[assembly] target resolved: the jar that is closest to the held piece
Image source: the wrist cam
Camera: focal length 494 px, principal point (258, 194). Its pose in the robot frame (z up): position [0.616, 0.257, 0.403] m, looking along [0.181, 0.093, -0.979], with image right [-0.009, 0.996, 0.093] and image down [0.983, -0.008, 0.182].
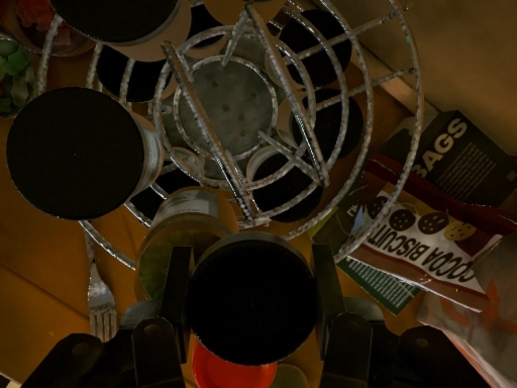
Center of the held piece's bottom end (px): (252, 291)
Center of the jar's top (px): (191, 271)
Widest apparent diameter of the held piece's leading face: 125 px
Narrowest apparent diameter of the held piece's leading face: 119 px
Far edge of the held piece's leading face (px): (254, 350)
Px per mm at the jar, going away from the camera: 2.5
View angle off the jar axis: 19°
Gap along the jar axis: 17 mm
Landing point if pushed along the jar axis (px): (249, 275)
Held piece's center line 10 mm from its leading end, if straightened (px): (255, 302)
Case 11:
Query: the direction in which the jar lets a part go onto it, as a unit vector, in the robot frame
[0.00, 0.00, -1.00]
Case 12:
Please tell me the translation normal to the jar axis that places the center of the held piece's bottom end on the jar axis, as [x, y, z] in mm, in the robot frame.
[-2.2, -22.5, 0.0]
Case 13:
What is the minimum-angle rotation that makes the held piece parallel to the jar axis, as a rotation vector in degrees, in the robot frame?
[-5, 1, 0]
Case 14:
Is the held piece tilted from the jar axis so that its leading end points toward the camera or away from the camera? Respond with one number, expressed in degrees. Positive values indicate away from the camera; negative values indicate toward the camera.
+1
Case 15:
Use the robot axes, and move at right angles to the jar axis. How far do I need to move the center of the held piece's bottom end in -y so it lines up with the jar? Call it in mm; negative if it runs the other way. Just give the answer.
+23
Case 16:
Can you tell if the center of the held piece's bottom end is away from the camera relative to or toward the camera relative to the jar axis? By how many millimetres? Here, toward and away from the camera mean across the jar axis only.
Away, 3 mm
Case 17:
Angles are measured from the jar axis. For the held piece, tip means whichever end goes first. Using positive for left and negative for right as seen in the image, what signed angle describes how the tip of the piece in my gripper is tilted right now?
-4°
